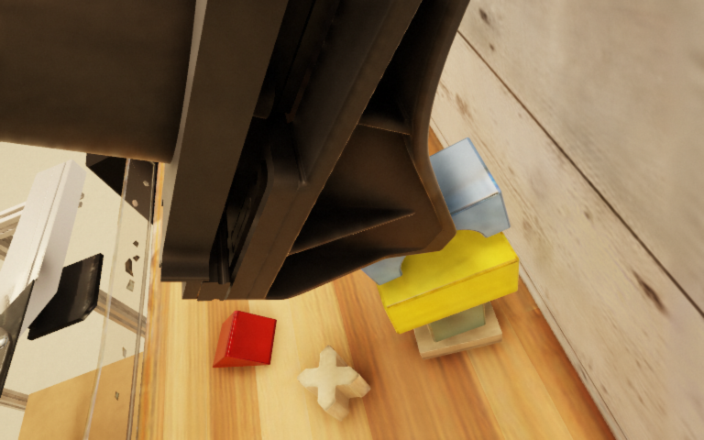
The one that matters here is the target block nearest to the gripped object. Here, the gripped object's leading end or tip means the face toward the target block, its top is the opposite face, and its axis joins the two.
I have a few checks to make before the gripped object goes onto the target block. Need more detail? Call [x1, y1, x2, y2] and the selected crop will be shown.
[270, 110, 580, 420]
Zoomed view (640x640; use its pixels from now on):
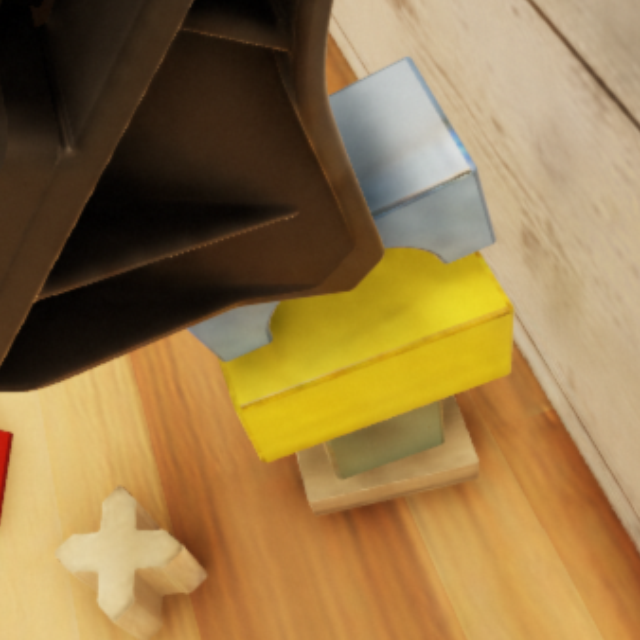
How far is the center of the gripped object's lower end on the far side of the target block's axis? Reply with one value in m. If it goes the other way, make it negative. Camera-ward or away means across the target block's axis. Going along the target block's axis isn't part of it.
0.0101
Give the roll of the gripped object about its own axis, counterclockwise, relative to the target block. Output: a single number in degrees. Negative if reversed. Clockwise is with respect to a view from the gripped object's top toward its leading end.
-2
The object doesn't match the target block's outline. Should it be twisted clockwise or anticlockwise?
anticlockwise
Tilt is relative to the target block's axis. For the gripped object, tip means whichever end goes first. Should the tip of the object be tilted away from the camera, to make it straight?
No
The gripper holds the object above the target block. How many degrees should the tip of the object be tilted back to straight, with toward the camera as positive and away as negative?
+5°
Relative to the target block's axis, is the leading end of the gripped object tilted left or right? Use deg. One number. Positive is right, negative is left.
9
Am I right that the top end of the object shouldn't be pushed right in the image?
No
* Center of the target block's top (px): (347, 303)
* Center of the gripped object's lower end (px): (331, 249)
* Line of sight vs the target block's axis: 31°
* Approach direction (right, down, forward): [0.27, 0.58, 0.77]
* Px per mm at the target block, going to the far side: 4.1
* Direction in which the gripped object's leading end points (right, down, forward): [0.42, 0.46, 0.78]
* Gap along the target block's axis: 0.0065 m
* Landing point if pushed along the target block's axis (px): (335, 265)
